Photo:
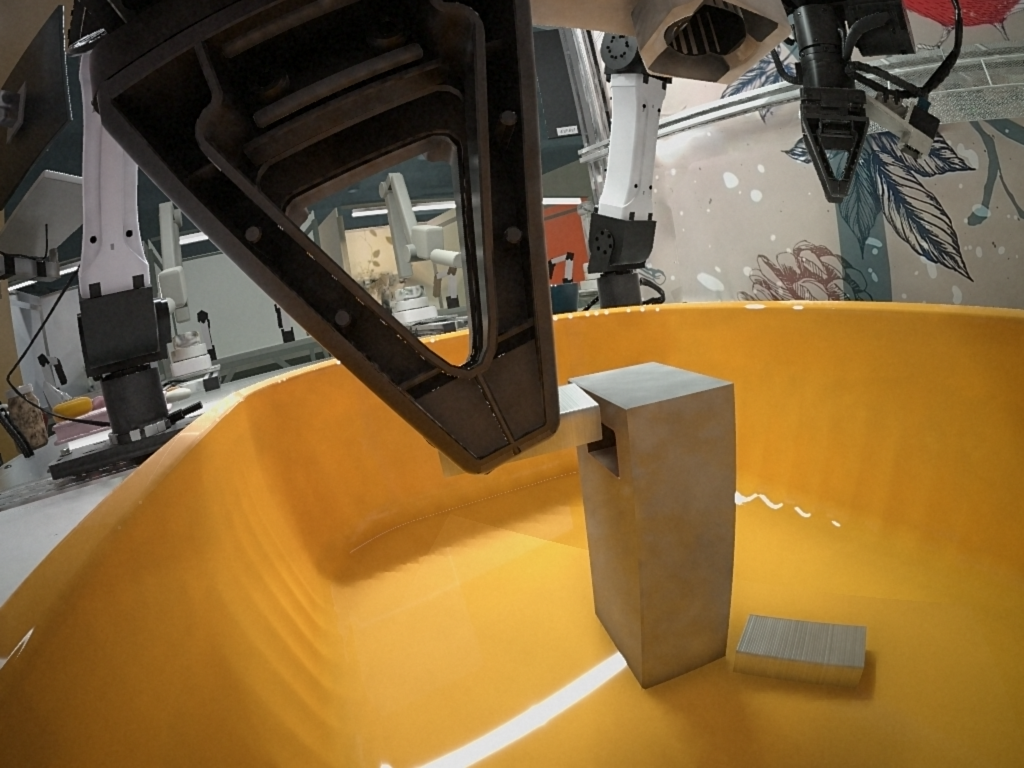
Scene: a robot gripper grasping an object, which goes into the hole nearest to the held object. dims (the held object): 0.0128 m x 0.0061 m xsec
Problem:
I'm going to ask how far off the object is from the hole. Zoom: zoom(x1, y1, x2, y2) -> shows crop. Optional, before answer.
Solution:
zoom(470, 330, 710, 570)
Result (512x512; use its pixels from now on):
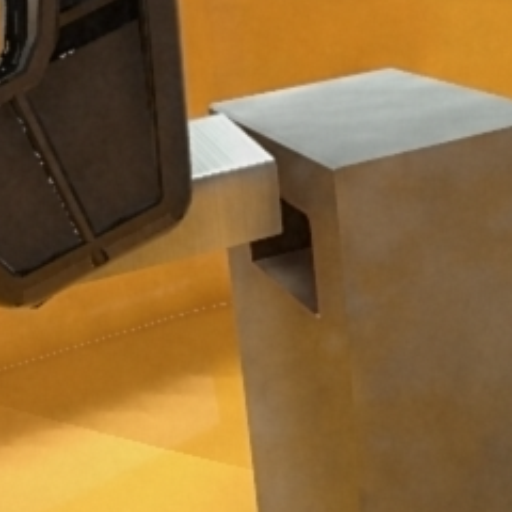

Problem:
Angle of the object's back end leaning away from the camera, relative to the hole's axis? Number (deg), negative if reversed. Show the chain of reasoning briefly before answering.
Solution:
If it were straight, the object would be seen about 72° from end-on
It's seen about 73° from end-on
Its back end leans 73 - 72 = 1° away from the camera, so its leading end points towards the camera
So: 1

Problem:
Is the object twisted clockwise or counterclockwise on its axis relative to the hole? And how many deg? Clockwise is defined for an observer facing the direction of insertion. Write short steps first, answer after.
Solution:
Across its leading end, its midline runs from (246, 134) to (253, 202)
Matched to the hole, that would run from (244, 132) to (254, 204)
So it's rolled about 8° clockwise
So: 8 deg clockwise

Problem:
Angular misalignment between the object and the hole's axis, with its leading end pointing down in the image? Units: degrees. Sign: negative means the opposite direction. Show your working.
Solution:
Leading end at (249, 168)
10 mm back along its center line: (132, 197)
If it were straight, that would be at (131, 194)
The difference has a component of 2.6 px down in the image
At about 12.62 px/mm, that's 2.6 / 12.62 = 0.2 mm
Its back end leans asin(0.2 / 10) = 1° that way, so its leading end points up in the image
So: -1

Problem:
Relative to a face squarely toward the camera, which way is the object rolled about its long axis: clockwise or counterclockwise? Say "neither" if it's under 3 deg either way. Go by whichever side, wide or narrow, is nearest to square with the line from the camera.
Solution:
Clockwise

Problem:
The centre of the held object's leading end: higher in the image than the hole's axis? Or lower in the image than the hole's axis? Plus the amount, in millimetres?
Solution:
6.3 mm higher

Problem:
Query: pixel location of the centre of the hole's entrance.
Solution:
(278, 241)

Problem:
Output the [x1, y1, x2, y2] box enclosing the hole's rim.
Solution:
[241, 172, 319, 318]

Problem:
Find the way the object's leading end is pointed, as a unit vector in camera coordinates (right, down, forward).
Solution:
[0.96, -0.21, 0.16]

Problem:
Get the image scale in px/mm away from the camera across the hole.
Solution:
3.9

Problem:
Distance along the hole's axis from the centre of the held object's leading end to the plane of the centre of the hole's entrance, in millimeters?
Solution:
1.2 mm

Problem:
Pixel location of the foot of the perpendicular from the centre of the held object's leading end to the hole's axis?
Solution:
(264, 244)

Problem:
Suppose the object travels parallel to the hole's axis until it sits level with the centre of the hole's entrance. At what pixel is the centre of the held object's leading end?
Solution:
(263, 165)
